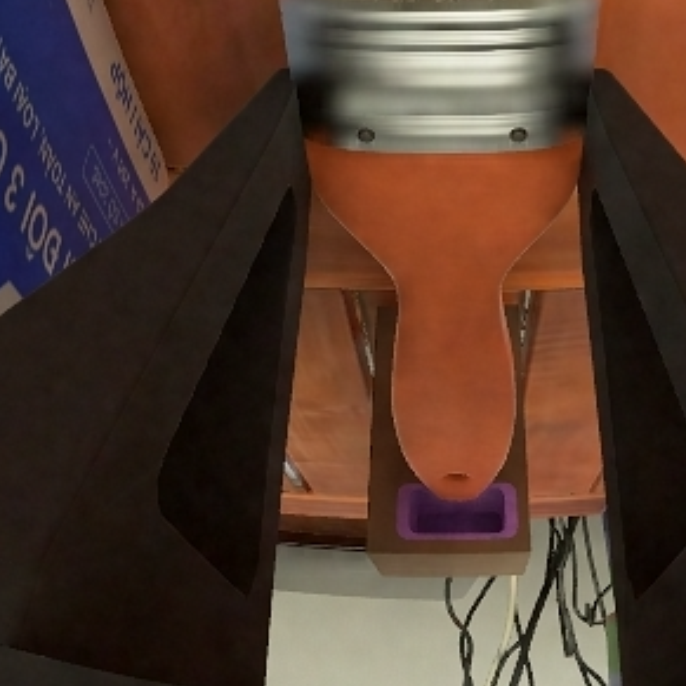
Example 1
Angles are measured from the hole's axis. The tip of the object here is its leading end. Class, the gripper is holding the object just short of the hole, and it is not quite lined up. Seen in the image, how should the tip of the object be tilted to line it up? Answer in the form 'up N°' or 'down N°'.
up 9°
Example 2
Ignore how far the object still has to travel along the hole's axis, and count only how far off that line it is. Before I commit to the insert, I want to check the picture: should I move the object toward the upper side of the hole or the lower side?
Move it toward the lower side in the picture.
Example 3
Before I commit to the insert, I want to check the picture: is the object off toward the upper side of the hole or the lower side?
It's off toward the upper side in the picture.
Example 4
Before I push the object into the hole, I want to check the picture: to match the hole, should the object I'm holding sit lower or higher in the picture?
lower
